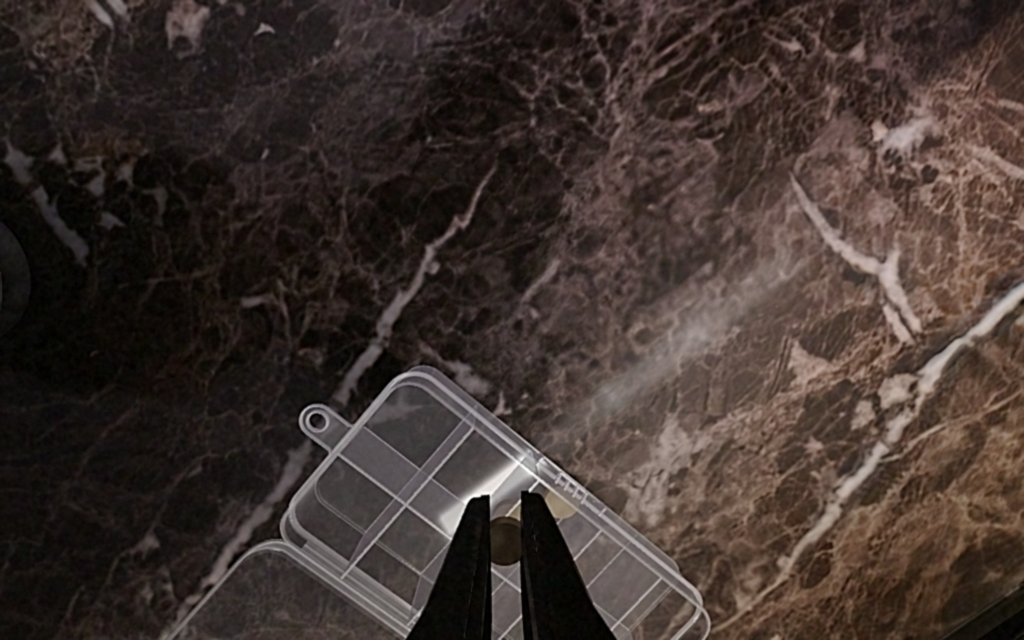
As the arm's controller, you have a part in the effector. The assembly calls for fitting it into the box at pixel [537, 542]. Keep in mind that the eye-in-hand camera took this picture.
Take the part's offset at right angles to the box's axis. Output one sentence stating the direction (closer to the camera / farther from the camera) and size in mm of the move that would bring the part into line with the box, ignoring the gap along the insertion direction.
Move it 11 mm farther from the camera.
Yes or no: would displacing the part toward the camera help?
No
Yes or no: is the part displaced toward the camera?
Yes
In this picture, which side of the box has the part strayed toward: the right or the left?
It has strayed toward the left.
